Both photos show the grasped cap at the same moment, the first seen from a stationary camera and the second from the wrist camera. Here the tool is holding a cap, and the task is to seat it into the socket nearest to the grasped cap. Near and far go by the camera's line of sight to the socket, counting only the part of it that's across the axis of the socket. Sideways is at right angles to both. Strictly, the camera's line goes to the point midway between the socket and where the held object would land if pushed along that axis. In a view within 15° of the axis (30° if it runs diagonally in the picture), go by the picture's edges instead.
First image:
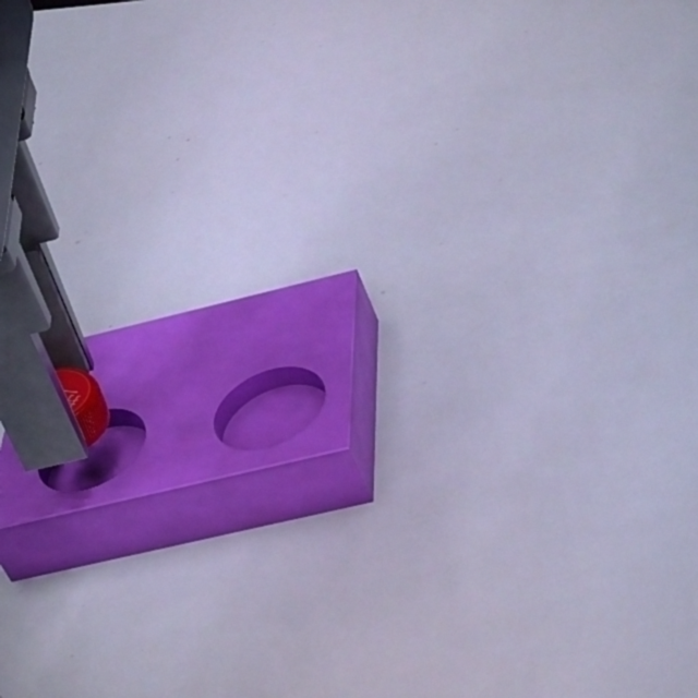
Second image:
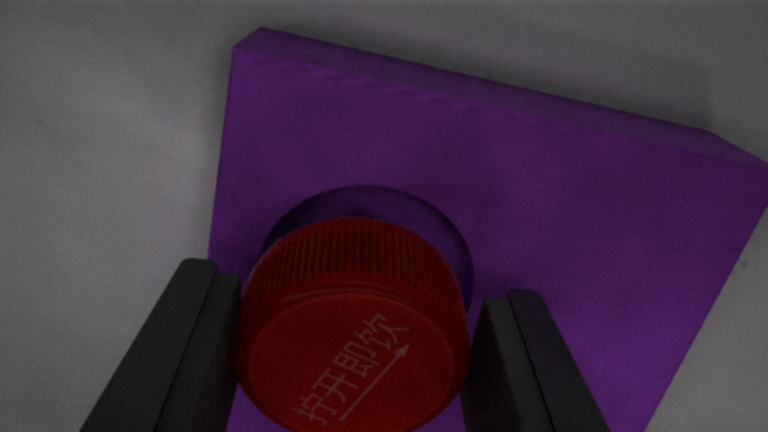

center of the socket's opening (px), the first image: (91, 449)
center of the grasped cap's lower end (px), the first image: (62, 428)
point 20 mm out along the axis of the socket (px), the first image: (65, 402)
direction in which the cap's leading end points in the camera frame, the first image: [0.21, 0.77, 0.60]
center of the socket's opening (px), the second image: (365, 286)
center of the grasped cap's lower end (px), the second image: (353, 305)
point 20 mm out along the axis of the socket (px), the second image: (363, 367)
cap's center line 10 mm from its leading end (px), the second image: (352, 358)
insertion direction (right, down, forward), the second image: [-0.02, -0.42, 0.91]
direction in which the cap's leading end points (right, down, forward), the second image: [-0.02, -0.52, 0.85]
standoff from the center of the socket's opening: 12.3 mm
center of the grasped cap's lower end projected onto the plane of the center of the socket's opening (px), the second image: (355, 262)
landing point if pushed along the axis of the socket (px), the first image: (78, 457)

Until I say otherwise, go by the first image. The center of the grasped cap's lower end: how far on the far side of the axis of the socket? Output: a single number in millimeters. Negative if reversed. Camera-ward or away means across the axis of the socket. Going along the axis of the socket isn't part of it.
-0.4

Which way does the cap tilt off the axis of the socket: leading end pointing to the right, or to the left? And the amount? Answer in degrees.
left, 7°

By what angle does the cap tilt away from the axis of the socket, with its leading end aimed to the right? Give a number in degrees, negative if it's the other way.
-7

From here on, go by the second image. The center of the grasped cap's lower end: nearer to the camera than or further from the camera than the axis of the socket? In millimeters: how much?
nearer, 4.4 mm

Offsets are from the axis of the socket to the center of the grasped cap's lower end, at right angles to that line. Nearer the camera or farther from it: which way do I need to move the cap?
Farther from it.

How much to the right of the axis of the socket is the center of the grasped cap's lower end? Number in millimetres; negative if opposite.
-1.6

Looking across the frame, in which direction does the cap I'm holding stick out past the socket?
To the left.
